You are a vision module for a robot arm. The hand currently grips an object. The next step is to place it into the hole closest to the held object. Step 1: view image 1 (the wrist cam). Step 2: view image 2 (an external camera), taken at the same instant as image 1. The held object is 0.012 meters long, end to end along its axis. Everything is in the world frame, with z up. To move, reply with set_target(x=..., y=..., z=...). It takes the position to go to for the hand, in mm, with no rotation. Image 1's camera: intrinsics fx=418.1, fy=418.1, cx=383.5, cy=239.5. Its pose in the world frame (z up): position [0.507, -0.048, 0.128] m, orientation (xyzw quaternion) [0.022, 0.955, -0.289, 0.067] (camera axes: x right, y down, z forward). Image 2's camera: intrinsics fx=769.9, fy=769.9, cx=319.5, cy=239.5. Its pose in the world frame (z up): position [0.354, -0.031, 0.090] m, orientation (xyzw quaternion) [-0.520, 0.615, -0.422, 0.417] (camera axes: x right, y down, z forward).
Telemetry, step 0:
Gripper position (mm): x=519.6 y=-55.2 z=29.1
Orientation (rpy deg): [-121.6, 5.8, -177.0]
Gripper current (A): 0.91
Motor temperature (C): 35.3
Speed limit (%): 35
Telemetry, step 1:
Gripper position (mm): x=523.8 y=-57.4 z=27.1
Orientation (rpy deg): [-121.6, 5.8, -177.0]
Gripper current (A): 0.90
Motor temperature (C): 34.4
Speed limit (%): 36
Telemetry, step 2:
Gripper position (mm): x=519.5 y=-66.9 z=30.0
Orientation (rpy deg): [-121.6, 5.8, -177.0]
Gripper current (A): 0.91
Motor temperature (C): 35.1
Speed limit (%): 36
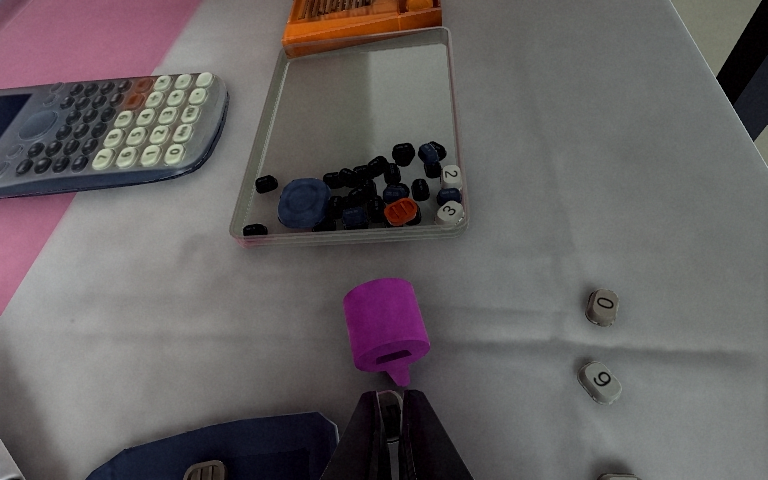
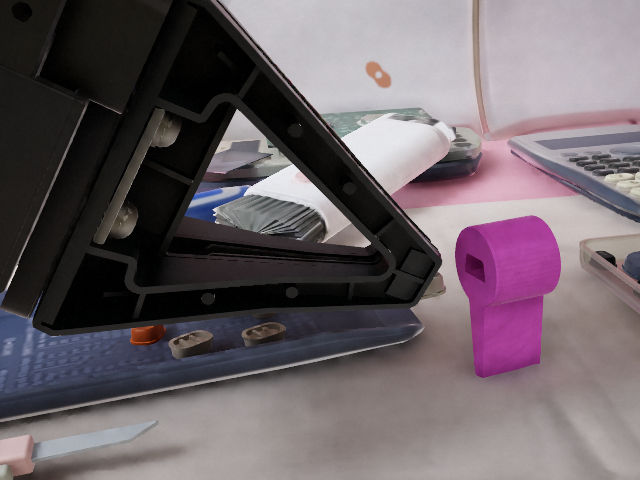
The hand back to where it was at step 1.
set_target(x=523.8, y=-57.4, z=27.1)
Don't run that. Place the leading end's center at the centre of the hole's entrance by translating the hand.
set_target(x=516.7, y=-73.9, z=33.1)
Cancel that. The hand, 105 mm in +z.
set_target(x=519.5, y=-66.9, z=135.0)
